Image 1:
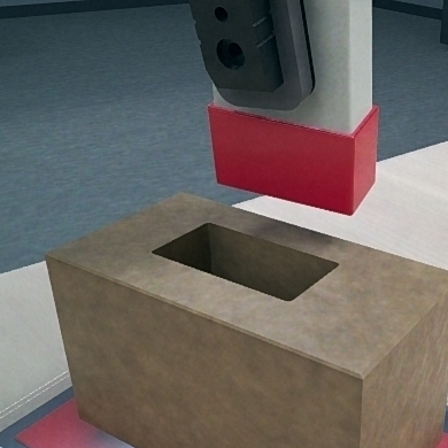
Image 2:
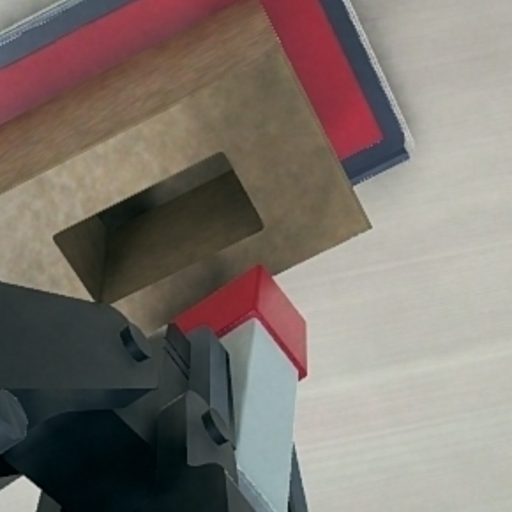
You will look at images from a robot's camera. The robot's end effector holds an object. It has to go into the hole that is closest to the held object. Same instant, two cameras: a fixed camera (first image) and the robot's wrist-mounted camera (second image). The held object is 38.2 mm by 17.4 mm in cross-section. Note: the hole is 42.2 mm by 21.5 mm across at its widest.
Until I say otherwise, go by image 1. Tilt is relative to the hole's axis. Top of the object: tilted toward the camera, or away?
Toward
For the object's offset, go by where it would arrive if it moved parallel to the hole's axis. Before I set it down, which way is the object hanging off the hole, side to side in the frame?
Right
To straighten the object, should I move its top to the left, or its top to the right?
Top to the right
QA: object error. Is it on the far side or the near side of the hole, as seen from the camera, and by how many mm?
Far side, 18.6 mm
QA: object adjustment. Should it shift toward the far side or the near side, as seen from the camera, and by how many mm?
Near side, 18.6 mm
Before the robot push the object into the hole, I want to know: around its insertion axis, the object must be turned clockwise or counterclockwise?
Clockwise
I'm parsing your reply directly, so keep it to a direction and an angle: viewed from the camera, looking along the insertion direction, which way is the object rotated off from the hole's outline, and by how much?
counterclockwise 10°
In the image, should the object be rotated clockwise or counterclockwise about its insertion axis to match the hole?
clockwise
